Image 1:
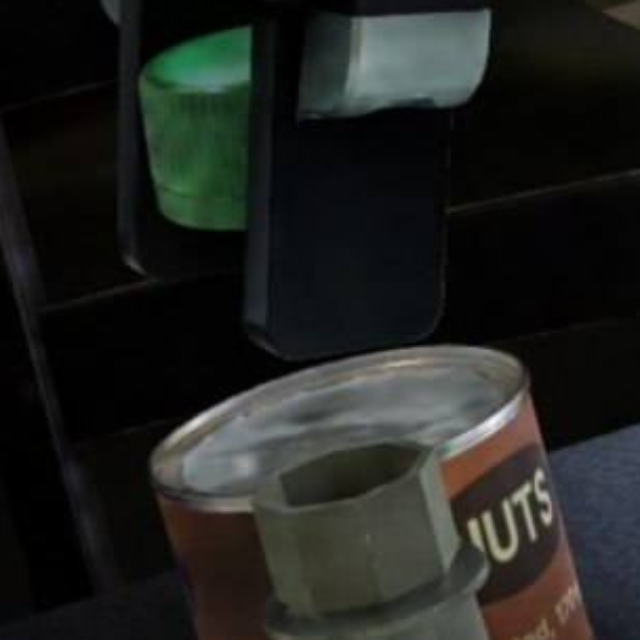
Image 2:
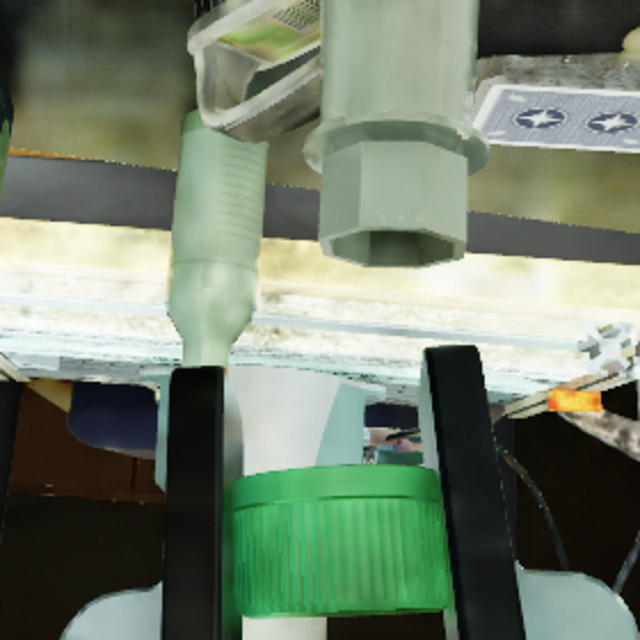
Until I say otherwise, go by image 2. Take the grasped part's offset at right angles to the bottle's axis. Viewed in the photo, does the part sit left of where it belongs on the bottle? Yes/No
Yes
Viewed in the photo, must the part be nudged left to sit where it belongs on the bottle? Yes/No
No
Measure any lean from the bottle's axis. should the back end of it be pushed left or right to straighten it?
left
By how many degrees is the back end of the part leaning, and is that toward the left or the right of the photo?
7°, toward the right.
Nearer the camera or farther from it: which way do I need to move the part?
Farther from it.
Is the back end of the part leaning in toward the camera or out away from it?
toward
